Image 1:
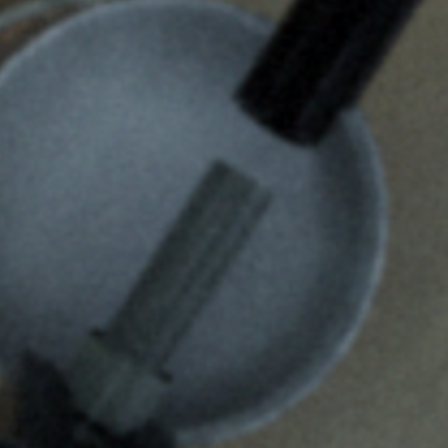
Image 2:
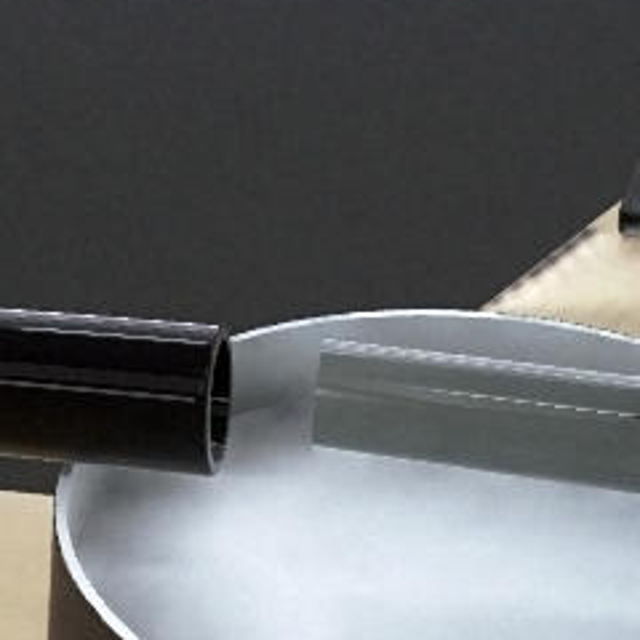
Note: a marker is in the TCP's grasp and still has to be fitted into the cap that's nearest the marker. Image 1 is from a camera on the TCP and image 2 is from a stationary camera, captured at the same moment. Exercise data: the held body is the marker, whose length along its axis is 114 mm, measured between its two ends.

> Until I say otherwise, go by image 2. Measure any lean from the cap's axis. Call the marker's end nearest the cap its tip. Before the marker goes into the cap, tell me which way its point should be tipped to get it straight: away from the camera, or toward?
Away
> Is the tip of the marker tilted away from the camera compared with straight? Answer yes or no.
no
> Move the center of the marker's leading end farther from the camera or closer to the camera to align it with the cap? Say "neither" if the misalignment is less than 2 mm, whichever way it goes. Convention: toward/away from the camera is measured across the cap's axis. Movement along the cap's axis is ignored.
neither
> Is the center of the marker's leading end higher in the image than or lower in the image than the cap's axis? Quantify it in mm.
1.5 mm higher
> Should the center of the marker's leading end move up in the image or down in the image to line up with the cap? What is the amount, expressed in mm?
1.5 mm down
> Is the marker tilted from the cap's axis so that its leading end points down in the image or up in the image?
up
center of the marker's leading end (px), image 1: (245, 177)
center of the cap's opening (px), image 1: (273, 125)
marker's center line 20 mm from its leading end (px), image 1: (159, 310)
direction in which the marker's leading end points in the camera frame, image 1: [0.54, -0.84, 0.02]
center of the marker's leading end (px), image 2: (318, 391)
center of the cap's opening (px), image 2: (220, 400)
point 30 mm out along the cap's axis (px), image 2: (630, 438)
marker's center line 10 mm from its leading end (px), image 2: (453, 409)
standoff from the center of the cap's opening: 7.7 mm
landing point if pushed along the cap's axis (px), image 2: (220, 382)
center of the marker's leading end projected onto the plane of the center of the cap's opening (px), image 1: (277, 126)
